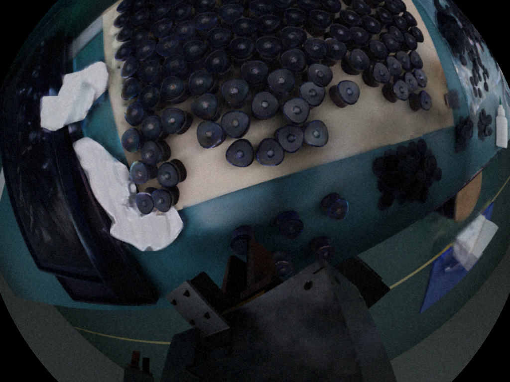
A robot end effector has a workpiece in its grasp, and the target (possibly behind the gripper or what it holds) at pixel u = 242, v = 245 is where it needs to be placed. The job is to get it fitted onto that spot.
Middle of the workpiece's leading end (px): (242, 247)
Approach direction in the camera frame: [-0.01, -0.28, 0.96]
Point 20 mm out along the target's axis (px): (241, 257)
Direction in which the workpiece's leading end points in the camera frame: [0.01, -0.38, 0.92]
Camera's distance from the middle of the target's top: 18.5 cm
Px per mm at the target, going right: 1.0
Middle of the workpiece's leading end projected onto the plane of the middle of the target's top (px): (242, 244)
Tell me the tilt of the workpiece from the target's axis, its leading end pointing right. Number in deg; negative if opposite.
0
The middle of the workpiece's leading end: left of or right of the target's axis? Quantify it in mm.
0 mm
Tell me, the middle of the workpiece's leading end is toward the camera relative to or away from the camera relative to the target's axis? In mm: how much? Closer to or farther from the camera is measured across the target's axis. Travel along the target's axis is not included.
0 mm
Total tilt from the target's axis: 6°
